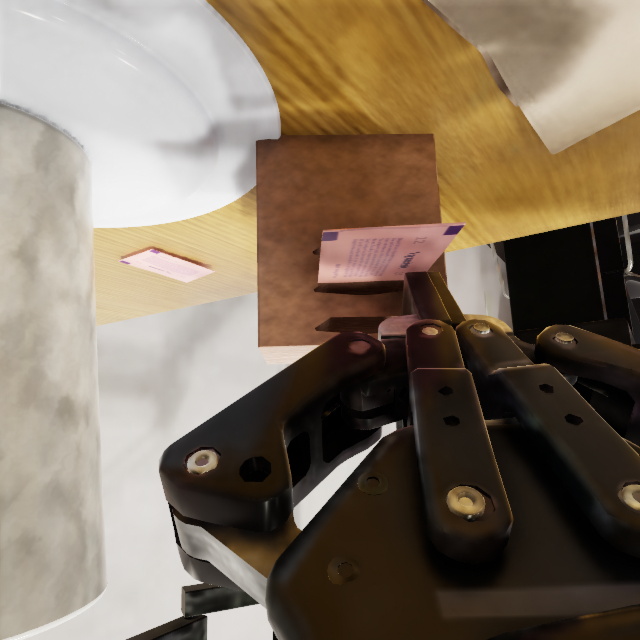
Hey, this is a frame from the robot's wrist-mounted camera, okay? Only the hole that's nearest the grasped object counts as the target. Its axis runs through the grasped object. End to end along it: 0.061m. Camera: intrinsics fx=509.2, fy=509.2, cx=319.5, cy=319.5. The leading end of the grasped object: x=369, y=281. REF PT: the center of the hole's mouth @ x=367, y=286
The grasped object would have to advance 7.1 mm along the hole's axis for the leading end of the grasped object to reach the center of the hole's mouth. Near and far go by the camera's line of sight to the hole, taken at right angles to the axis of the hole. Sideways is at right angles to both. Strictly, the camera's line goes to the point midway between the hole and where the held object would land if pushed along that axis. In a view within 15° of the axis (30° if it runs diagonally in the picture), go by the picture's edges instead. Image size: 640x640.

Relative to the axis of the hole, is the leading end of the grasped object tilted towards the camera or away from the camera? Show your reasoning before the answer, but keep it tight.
If it were straight, the grasped object would be seen about 18° from end-on
It's seen about 13° from end-on
Its back end leans 18 - 13 = 5° towards the camera, so its leading end points away from the camera
Answer: away
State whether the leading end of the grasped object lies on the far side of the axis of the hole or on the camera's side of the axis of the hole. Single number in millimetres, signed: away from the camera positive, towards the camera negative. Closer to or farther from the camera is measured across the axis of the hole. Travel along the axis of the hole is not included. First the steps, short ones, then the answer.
Leading end at x=369, y=281, hole at x=367, y=286
Gap along the axis ≈ 7.1 mm
Pushed straight in, it lands at x=366, y=286
Its miss has a component of 0.5 px towards the camera
Scale that way ≈ 2.69 px/mm
Offset = 0.5 / 2.69 = 0.2 mm
Answer: -0.2
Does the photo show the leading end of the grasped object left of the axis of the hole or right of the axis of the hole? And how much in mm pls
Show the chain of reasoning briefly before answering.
Leading end at x=369, y=281, hole at x=367, y=286
Gap along the axis ≈ 7.1 mm
Pushed straight in, it lands at x=366, y=286
Its miss has a component of 1.0 px left
Scale that way ≈ 2.81 px/mm
Offset = 1.0 / 2.81 = 0.4 mm
Answer: left, 0.4 mm
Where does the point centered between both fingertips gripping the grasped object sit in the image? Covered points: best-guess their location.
x=418, y=296
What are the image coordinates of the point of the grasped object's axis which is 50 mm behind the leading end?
x=389, y=240
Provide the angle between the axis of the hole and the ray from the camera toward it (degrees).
17 degrees
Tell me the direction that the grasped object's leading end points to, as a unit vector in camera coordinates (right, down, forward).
[0.00, 0.13, 0.99]
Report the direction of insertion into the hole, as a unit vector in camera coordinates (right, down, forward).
[-0.03, 0.20, 0.98]
